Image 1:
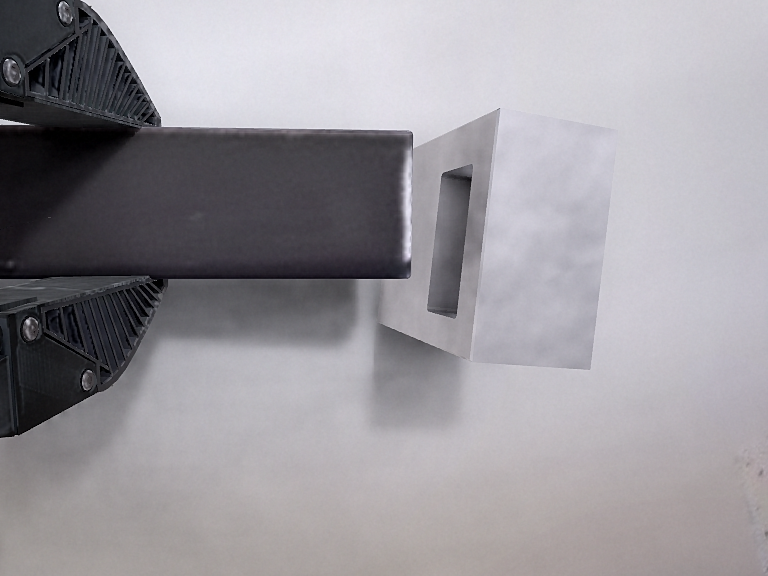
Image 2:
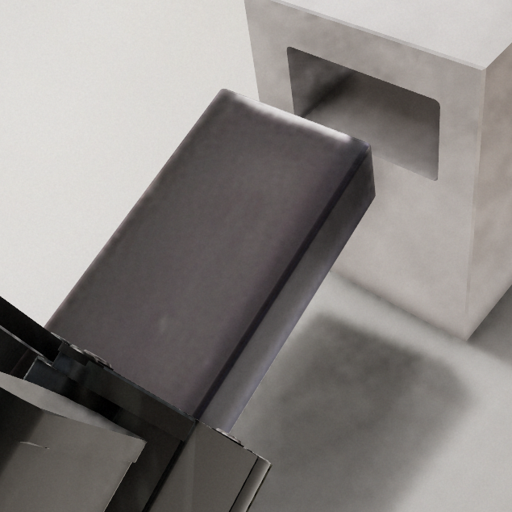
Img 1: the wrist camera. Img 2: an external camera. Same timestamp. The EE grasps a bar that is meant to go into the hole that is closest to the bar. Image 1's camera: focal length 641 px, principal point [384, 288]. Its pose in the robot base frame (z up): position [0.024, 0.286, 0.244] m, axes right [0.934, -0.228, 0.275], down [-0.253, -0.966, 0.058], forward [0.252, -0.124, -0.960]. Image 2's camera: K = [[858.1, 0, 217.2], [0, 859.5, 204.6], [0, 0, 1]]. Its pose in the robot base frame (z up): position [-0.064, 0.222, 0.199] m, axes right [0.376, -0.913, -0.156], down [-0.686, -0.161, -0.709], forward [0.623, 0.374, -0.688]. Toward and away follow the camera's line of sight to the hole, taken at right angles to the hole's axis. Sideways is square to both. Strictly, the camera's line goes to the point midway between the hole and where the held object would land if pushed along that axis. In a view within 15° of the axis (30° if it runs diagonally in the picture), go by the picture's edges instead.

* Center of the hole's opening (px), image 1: [448, 242]
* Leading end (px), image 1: [408, 205]
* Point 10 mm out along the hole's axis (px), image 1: [416, 238]
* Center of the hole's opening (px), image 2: [360, 112]
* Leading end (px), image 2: [299, 140]
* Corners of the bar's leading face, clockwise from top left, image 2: [221, 84], [373, 141], [377, 195], [237, 138]
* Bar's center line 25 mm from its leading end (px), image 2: [245, 219]
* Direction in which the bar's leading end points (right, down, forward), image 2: [0.54, -0.76, 0.36]
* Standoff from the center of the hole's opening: 12 mm
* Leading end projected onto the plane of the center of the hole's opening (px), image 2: [329, 113]
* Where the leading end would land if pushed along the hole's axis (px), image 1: [446, 210]
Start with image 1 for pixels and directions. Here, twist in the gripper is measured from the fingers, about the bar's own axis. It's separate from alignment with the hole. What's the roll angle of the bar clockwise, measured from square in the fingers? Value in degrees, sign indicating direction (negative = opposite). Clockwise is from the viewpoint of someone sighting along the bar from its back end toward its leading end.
1
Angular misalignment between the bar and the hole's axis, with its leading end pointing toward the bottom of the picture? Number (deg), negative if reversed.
-7
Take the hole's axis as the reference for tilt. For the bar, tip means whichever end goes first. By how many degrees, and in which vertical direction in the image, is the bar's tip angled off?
7° up
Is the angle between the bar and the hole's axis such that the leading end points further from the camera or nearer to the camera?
Nearer
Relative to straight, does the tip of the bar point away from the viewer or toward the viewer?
toward
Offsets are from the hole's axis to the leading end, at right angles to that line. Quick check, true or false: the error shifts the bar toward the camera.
False
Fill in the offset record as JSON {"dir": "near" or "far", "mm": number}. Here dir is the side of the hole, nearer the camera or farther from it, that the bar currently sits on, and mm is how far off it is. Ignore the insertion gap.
{"dir": "far", "mm": 5}
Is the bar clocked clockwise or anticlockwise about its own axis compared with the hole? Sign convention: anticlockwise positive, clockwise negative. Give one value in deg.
-6
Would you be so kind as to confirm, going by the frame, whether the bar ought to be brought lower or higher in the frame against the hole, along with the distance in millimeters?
Lower, 9 mm
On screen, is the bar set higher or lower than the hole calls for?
higher
